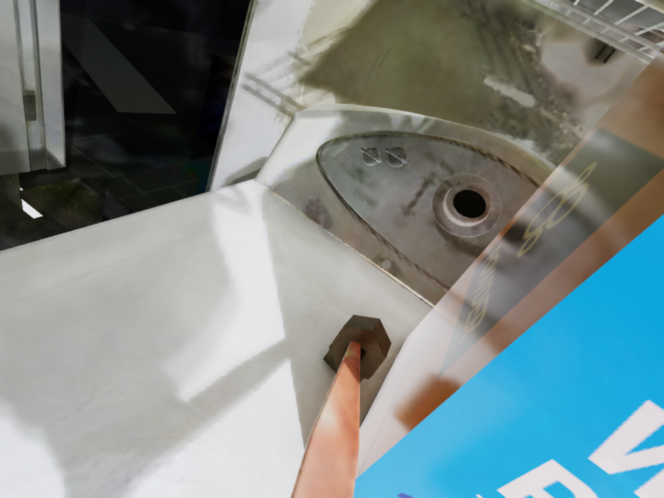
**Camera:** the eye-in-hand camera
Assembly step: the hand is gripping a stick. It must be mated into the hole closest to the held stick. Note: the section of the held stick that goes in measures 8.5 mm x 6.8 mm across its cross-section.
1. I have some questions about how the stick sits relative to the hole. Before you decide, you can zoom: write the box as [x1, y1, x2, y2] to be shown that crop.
[310, 300, 410, 400]
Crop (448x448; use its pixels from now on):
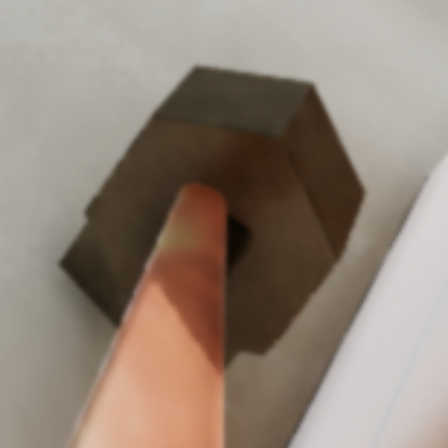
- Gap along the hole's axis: 2 mm
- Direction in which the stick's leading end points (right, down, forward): [0.16, -0.14, 0.98]
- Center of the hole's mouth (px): [207, 236]
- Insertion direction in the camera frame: [0.30, -0.09, 0.95]

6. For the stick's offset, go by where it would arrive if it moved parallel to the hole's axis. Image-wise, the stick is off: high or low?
High

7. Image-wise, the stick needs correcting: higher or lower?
Lower
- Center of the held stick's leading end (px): [199, 205]
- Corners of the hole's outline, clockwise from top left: [193, 186], [258, 236], [222, 286], [158, 236]
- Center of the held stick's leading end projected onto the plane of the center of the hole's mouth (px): [203, 199]
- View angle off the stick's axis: 25°

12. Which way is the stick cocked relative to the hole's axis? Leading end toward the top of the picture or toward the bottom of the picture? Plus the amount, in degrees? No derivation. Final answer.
3° up

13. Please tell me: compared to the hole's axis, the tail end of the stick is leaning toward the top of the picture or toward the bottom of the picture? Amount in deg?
3° down

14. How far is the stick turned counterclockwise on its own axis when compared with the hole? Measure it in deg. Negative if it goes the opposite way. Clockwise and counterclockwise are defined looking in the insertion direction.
15

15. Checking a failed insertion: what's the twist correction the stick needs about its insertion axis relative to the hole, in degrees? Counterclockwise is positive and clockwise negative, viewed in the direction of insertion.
-15°
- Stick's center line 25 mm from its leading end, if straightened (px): [148, 283]
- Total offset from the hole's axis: 5 mm
